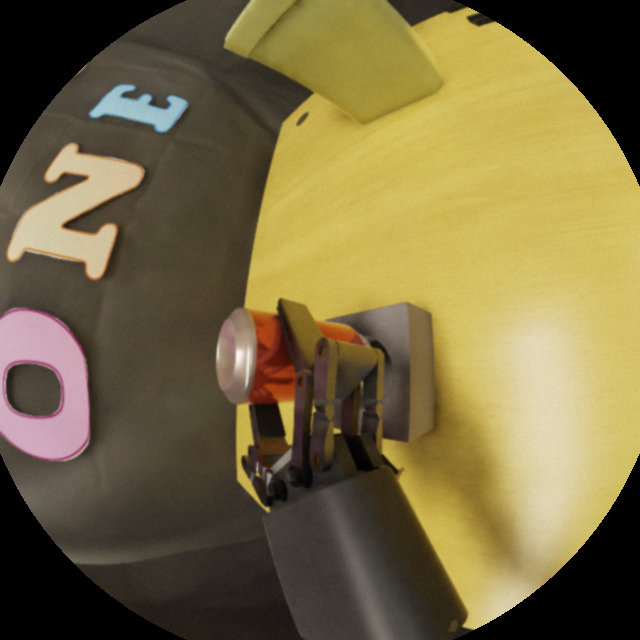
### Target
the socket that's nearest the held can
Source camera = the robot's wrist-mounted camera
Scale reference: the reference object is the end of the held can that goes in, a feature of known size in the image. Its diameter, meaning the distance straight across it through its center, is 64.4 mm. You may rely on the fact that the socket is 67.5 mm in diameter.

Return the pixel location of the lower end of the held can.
(351, 361)
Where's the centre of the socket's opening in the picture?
(360, 373)
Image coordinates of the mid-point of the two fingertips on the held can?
(271, 336)
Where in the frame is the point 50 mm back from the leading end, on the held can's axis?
(306, 359)
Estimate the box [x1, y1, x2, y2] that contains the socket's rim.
[333, 336, 392, 410]
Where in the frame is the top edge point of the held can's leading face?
(351, 332)
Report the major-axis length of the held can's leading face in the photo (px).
58 px
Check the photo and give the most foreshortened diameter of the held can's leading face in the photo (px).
42 px
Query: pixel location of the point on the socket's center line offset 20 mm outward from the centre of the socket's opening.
(345, 373)
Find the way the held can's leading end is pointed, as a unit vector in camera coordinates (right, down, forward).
[0.79, 0.14, 0.60]
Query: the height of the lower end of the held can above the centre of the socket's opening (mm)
3.9 mm
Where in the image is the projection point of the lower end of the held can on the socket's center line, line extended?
(357, 373)
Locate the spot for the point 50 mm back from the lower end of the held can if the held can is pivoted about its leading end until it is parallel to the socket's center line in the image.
(308, 359)
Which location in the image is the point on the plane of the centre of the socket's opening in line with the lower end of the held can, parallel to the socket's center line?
(354, 361)
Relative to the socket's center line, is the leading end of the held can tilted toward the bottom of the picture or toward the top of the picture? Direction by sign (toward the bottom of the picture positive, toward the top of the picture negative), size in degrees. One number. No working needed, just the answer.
0
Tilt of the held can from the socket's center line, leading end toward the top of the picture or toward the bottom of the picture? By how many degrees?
0°
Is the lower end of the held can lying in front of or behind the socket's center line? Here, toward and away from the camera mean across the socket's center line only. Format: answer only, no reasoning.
Behind
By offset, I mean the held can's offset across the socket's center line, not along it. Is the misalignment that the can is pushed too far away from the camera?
Yes
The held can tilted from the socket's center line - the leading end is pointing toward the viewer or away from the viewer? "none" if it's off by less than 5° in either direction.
none
